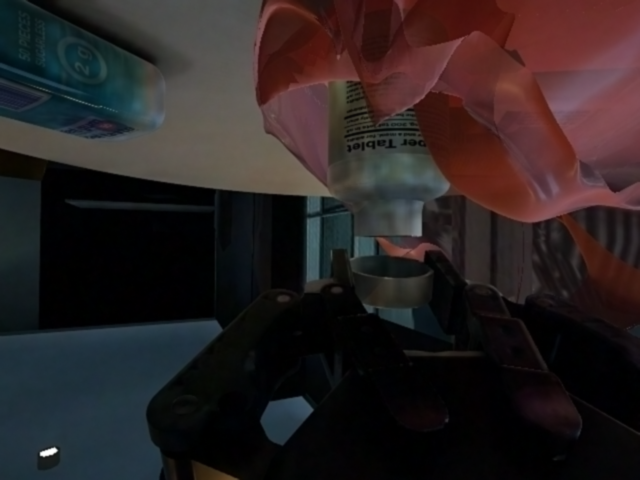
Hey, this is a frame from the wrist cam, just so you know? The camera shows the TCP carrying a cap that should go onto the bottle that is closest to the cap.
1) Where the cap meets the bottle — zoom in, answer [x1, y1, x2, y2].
[340, 200, 470, 330]
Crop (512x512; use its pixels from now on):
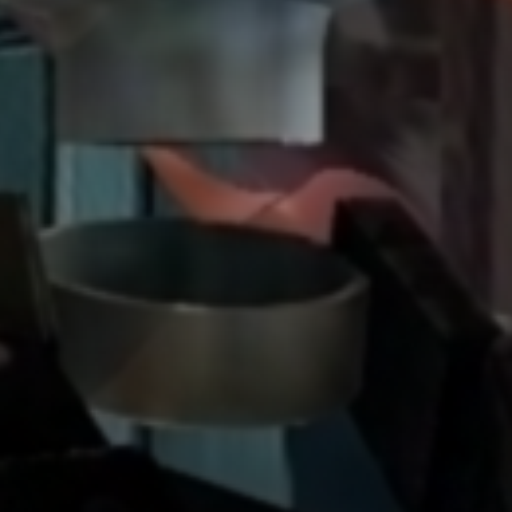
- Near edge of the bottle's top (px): (187, 139)
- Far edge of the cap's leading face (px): (191, 218)
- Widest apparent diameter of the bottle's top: 263 px
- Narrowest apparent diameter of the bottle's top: 7 px
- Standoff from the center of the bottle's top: 13.3 mm
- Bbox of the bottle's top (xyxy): [57, 139, 321, 146]
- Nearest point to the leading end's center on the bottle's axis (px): (187, 255)
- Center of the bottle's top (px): (187, 143)
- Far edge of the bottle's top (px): (187, 146)
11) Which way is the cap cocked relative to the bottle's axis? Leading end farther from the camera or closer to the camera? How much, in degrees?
Closer, 12°
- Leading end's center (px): (190, 258)
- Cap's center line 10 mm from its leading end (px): (185, 343)
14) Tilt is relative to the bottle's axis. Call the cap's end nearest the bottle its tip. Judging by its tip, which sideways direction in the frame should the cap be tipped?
Left
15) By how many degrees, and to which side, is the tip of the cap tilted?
4° to the right
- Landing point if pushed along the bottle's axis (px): (189, 141)
